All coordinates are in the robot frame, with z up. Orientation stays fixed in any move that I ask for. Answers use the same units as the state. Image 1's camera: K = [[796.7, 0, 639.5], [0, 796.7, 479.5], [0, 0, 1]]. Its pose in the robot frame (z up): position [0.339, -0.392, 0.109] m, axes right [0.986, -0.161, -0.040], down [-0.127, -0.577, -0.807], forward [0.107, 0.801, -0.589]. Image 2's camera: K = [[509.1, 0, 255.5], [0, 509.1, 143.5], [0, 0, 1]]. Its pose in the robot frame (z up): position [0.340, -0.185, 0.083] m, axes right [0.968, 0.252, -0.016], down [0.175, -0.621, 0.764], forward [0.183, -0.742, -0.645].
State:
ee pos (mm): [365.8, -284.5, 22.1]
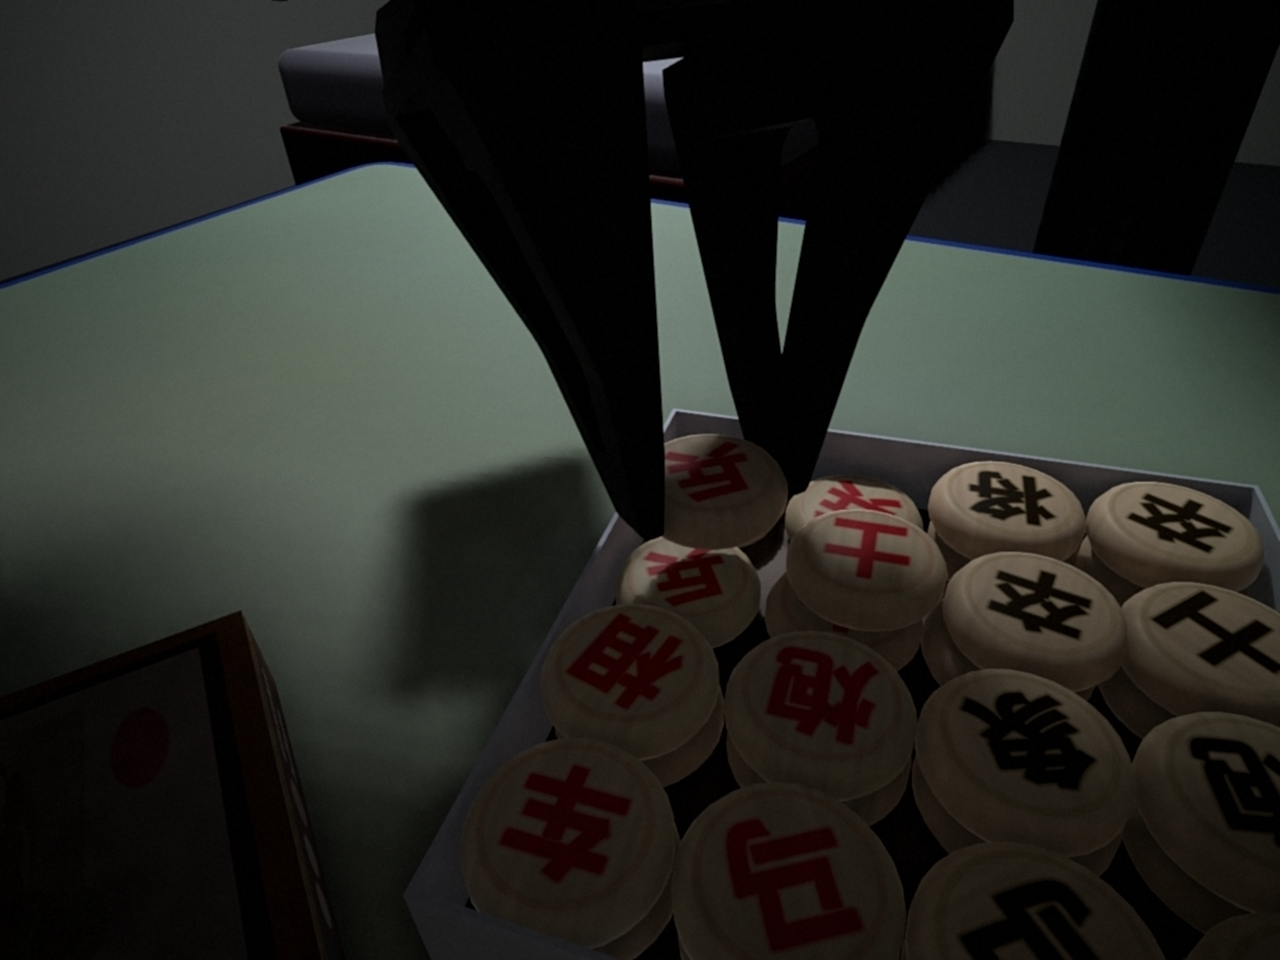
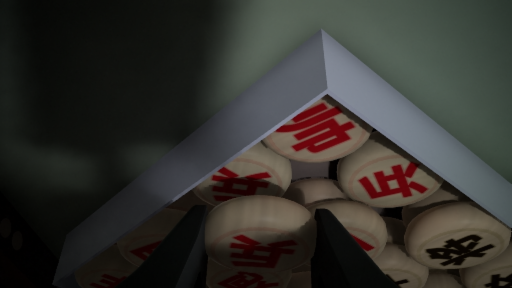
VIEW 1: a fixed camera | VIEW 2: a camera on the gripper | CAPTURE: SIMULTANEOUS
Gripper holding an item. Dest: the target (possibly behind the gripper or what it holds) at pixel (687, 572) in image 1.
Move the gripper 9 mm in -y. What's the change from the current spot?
[0.0, -9.0, 0.0]
